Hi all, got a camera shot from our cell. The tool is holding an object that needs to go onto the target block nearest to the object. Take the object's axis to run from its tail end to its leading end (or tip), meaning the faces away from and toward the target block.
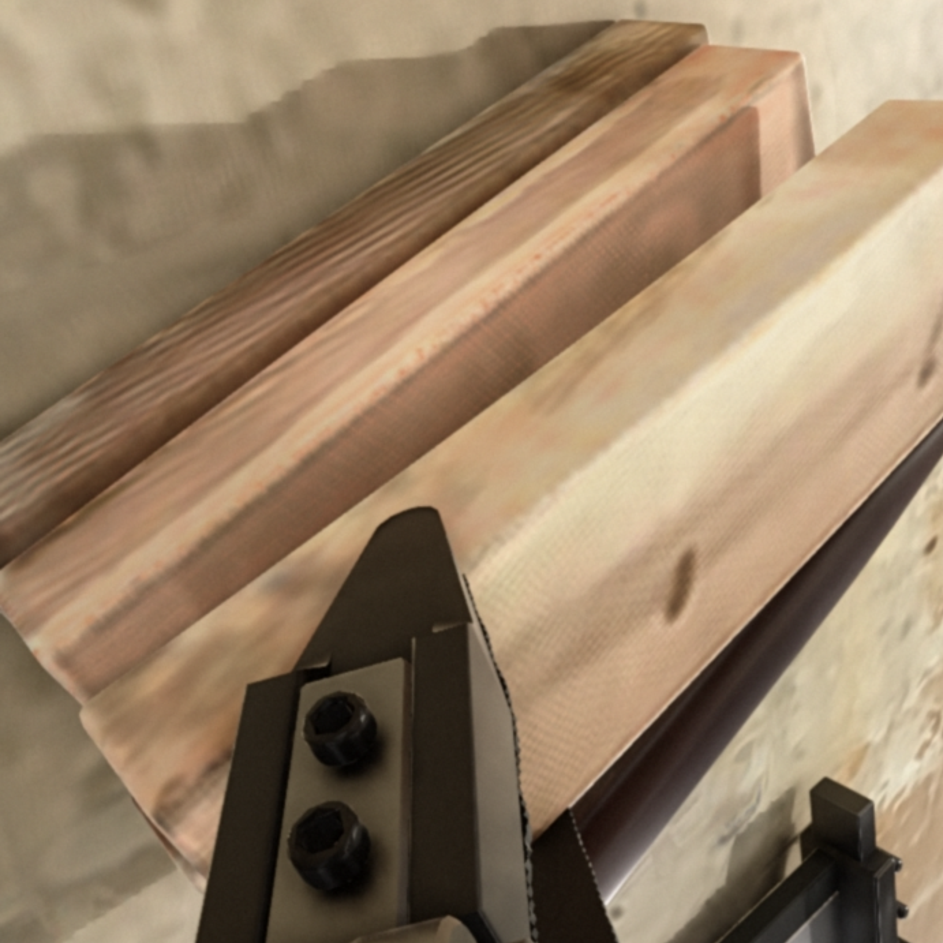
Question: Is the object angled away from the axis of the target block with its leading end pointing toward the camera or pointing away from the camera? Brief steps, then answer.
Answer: If it were straight, the object would be seen about 52° from end-on
It's seen about 49° from end-on
Its tail end leans 52 - 49 = 3° toward the camera, so its leading end points away from the camera
Answer: Away
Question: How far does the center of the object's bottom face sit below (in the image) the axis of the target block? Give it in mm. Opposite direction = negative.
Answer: +1.0
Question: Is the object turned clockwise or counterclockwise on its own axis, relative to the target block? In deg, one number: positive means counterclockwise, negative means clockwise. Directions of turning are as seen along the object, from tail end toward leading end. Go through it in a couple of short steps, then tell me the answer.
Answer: Across its leading end, its midline runs from (170, 827) to (897, 208)
Matched to the target block, that would run from (193, 852) to (894, 182)
So it's rolled about 4° clockwise
Answer: -4
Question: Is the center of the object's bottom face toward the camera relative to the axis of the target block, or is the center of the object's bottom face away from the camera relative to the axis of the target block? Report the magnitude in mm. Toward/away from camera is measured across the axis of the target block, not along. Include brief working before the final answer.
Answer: Leading end at (614, 449), target block at (541, 409)
Gap along the axis ≈ 15.3 mm
Pushed straight on, it lands at (547, 419)
Its miss has a component of 9.1 px away from the camera
Scale that way ≈ 4.14 px/mm
Offset = 9.1 / 4.14 = 2.2 mm
Answer: Away, 2.2 mm
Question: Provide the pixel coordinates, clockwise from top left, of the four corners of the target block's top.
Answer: (31, 659), (807, 46), (833, 266), (221, 845)
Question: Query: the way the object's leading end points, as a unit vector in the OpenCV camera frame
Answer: [-0.65, -0.26, 0.71]
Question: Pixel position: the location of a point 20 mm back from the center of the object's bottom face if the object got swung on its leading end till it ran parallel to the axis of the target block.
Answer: (717, 497)
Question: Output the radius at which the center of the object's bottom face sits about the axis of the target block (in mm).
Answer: 2.4 mm
